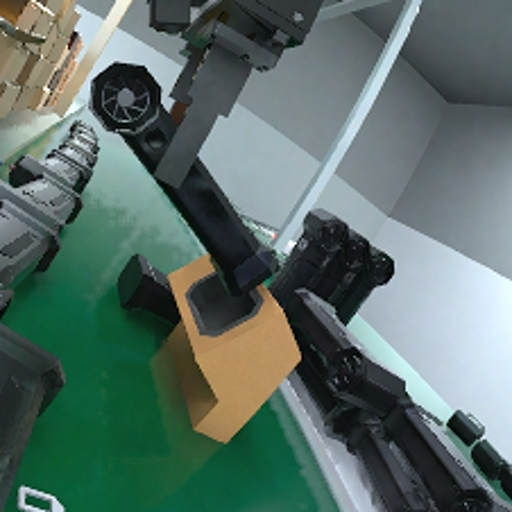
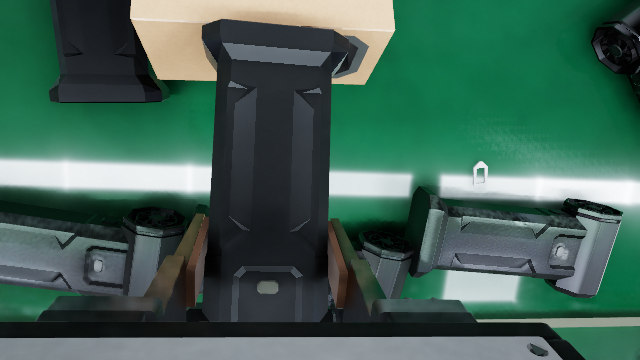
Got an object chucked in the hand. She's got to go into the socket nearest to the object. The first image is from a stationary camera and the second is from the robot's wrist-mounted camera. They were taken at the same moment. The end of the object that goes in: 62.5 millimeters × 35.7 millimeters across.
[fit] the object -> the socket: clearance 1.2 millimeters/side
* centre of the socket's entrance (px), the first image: (221, 297)
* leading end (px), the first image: (245, 267)
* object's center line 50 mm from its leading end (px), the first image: (205, 208)
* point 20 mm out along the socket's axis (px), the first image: (209, 273)
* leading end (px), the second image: (276, 41)
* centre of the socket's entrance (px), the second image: (291, 57)
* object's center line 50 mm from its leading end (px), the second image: (271, 150)
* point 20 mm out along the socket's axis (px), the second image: (292, 93)
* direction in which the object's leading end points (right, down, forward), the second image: [0.03, -0.99, 0.11]
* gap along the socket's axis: 5.6 mm
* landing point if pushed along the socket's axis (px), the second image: (275, 30)
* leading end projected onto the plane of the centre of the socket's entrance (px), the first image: (249, 274)
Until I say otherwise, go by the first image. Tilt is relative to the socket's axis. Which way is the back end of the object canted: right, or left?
It's canted left.
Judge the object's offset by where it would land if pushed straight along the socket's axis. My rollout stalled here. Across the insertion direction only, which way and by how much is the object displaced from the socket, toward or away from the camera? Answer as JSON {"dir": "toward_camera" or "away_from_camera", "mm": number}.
{"dir": "away_from_camera", "mm": 10.5}
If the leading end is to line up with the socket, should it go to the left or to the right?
left
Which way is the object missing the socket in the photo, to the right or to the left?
It's missing it to the right.
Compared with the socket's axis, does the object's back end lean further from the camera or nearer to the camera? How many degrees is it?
further, 3 deg
